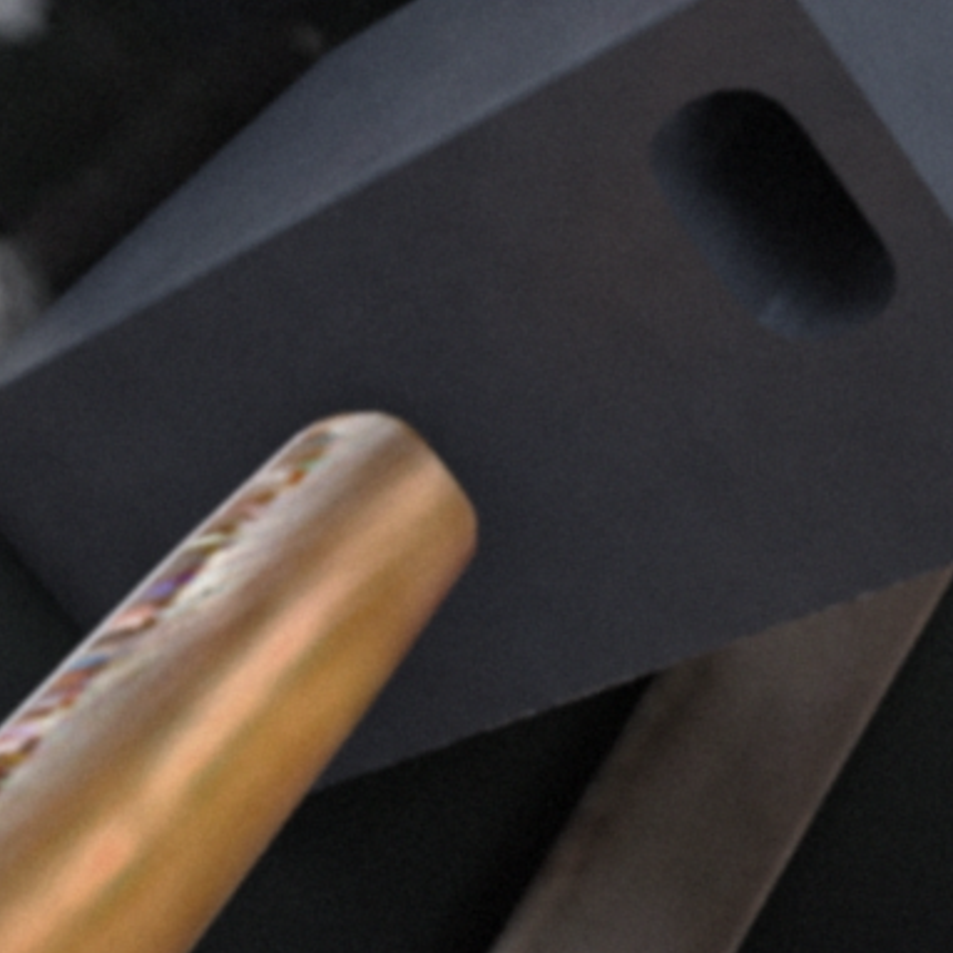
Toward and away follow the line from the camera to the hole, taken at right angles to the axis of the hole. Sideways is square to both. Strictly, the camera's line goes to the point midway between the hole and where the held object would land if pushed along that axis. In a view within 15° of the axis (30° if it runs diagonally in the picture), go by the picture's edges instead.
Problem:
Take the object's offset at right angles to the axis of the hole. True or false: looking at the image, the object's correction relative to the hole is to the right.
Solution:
True
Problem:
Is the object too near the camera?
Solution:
No
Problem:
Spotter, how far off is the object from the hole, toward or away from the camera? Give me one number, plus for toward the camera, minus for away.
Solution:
-23 mm
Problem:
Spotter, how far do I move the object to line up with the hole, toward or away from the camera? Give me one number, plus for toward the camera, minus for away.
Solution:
+23 mm
